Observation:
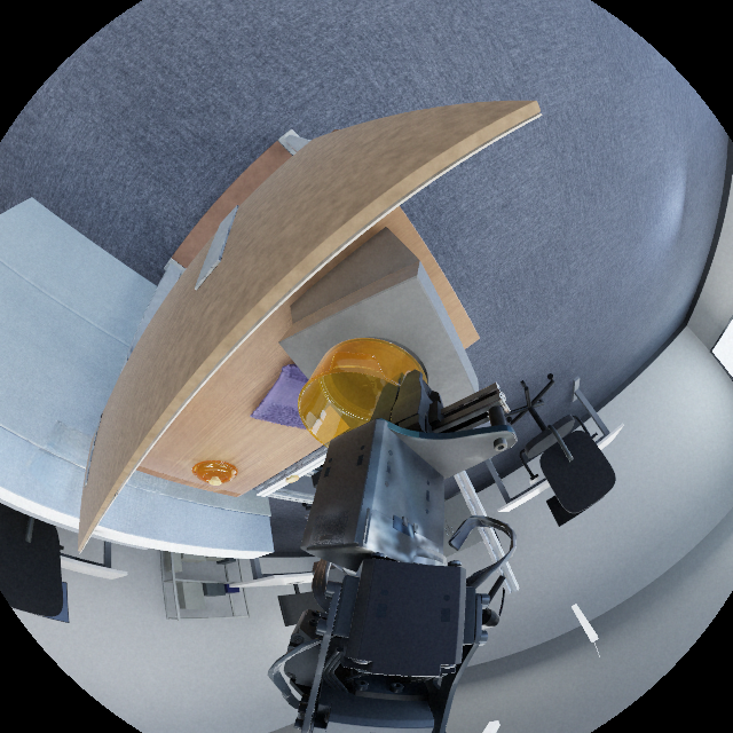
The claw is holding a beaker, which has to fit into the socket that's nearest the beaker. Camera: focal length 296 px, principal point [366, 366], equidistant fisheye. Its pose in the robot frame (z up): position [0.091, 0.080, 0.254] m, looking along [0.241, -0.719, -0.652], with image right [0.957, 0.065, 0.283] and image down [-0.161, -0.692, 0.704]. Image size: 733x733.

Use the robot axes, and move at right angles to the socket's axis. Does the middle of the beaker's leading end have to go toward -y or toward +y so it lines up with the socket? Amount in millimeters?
18.6 mm -y
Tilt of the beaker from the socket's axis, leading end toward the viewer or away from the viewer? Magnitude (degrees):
2° away
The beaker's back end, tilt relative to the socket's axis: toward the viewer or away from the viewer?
toward
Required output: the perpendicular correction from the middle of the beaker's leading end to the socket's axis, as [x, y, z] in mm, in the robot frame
[0.4, -18.6, 2.4]
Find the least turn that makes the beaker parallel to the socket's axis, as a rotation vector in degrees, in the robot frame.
[2, 0, 1]
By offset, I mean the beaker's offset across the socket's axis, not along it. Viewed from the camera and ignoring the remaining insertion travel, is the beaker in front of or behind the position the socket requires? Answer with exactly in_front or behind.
in_front
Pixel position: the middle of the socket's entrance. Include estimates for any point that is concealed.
[378, 379]
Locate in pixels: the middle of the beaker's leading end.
[372, 383]
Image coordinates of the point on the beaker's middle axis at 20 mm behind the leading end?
[366, 402]
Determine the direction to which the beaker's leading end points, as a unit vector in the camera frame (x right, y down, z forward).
[0.21, -0.59, 0.78]
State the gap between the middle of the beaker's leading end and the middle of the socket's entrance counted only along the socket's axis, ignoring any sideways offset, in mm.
26.8
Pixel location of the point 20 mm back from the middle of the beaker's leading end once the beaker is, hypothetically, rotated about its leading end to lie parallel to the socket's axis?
[366, 403]
